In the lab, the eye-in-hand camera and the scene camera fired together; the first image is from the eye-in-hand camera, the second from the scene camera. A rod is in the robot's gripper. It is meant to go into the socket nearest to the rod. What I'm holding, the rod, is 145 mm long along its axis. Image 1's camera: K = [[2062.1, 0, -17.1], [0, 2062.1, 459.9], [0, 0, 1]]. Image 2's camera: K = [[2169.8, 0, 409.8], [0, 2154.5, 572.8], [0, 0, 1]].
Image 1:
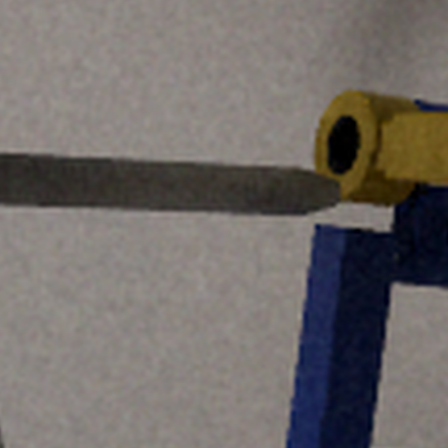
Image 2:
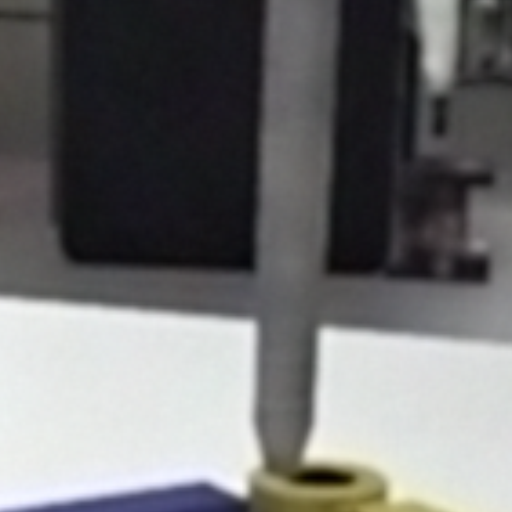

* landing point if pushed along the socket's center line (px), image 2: [280, 491]
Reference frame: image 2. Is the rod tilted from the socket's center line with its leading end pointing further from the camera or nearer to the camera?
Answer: further
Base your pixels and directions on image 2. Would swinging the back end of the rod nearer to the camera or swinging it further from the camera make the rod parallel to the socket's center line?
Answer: further
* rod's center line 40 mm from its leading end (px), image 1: [56, 181]
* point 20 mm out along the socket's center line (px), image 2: [328, 275]
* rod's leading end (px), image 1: [333, 193]
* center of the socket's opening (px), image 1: [342, 145]
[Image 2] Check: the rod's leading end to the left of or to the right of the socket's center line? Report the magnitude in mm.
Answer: left, 3.6 mm
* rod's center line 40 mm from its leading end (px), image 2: [300, 50]
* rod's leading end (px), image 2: [281, 471]
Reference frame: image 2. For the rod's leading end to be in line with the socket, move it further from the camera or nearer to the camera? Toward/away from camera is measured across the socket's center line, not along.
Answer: further
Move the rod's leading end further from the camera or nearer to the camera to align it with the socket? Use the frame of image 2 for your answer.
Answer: further
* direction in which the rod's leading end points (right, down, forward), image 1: [0.88, -0.03, 0.47]
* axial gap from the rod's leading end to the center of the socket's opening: 1.9 mm
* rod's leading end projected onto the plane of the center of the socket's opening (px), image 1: [346, 195]
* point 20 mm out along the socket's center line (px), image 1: [203, 126]
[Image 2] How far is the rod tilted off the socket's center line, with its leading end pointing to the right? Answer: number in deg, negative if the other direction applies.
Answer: 0
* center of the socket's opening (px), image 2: [318, 476]
